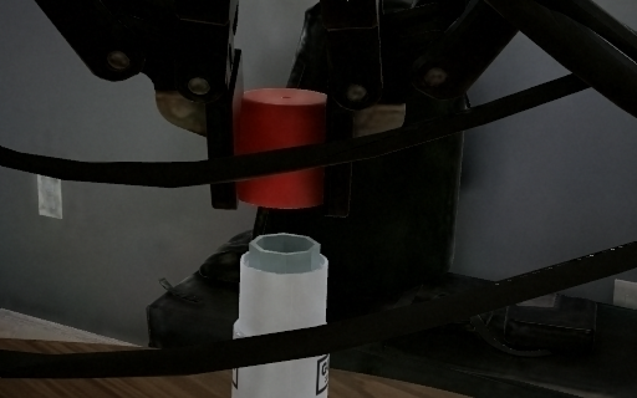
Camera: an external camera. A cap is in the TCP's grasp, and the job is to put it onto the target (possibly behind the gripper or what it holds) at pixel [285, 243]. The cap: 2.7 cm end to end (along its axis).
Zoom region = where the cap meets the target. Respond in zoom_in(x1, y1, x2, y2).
zoom_in(150, 80, 420, 350)
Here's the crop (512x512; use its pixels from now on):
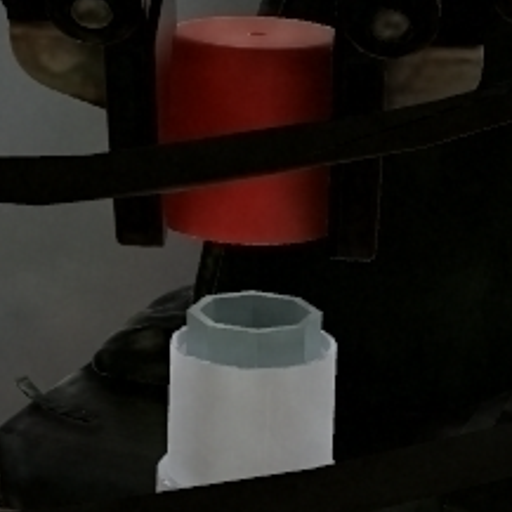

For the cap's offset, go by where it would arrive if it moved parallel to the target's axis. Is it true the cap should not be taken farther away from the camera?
Yes

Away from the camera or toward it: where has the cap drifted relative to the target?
Away from it

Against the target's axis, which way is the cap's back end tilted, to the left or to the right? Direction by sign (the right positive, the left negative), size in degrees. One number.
0

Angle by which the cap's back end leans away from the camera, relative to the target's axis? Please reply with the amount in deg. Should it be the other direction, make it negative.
0

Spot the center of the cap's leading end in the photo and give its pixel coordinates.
(251, 218)

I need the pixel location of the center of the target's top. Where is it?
(255, 311)

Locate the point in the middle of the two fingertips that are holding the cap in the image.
(251, 203)

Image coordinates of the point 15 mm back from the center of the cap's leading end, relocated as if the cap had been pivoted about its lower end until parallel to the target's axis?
(254, 113)

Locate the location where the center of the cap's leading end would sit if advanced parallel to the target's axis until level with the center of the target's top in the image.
(248, 305)
